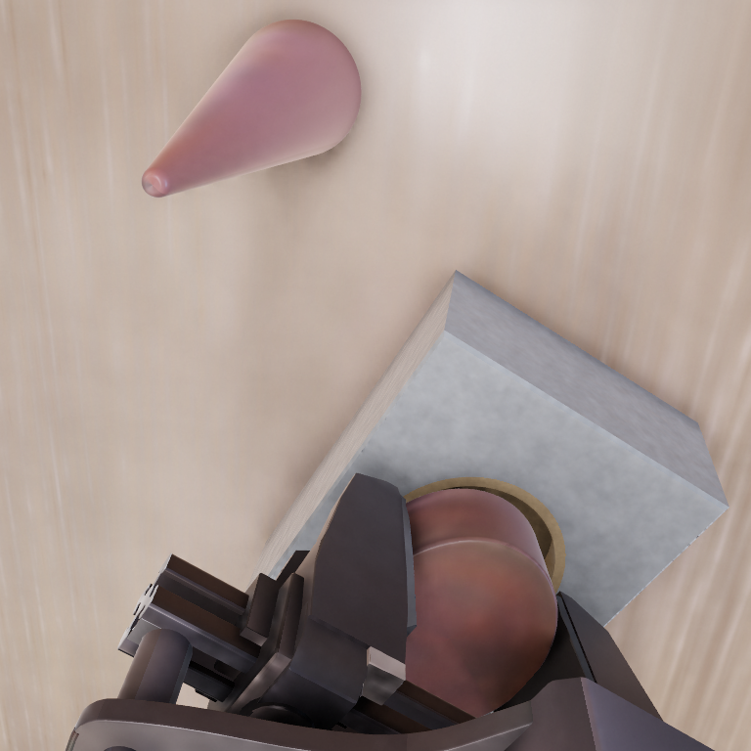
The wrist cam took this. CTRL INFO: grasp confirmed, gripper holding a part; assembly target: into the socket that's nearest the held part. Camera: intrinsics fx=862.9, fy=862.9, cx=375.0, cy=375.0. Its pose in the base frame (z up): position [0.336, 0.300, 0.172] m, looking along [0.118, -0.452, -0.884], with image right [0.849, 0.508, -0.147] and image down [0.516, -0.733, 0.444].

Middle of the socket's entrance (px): [458, 568]
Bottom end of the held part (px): [441, 579]
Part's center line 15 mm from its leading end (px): [448, 630]
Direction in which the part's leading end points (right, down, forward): [-0.01, -0.36, 0.93]
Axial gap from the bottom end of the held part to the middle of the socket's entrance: 12 mm
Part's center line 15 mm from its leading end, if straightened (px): [434, 636]
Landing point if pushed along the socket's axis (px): [446, 541]
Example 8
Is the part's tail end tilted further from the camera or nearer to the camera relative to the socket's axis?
Nearer
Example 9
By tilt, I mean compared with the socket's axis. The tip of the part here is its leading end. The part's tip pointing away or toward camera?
away
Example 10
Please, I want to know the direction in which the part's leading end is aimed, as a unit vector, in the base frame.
[-0.08, -0.16, -0.98]
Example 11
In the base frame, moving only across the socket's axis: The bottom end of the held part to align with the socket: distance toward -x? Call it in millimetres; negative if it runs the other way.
-6
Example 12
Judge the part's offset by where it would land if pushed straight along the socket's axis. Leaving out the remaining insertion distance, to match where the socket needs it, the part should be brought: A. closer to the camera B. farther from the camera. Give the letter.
B
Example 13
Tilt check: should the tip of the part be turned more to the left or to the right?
right
